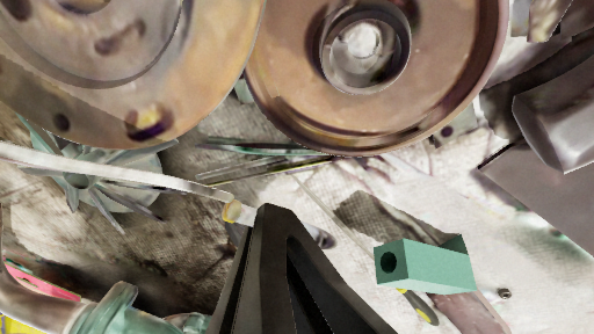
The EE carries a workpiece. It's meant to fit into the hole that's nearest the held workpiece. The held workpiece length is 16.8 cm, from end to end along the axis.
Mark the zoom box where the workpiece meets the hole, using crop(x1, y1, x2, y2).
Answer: crop(310, 190, 430, 310)
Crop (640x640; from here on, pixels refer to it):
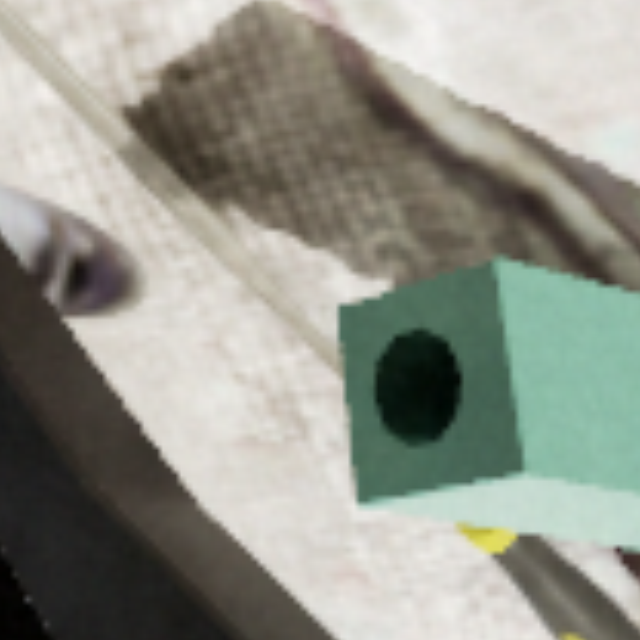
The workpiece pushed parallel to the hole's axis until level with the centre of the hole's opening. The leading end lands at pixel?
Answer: (419, 349)
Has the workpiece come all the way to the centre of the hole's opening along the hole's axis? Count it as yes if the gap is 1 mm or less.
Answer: no
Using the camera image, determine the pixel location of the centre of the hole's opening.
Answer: (416, 386)
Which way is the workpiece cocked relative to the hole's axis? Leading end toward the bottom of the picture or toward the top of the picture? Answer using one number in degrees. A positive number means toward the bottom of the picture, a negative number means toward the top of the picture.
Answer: 3
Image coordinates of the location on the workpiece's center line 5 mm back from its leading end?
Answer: (90, 274)
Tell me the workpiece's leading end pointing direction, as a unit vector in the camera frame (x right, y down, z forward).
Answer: [0.76, 0.34, 0.56]
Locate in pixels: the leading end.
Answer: (132, 287)
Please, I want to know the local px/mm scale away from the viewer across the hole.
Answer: 8.4
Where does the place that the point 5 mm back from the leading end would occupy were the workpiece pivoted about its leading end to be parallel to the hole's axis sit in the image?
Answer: (85, 276)
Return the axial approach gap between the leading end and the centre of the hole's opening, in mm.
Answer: 34.8
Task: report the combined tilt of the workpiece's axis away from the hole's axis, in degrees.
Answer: 6
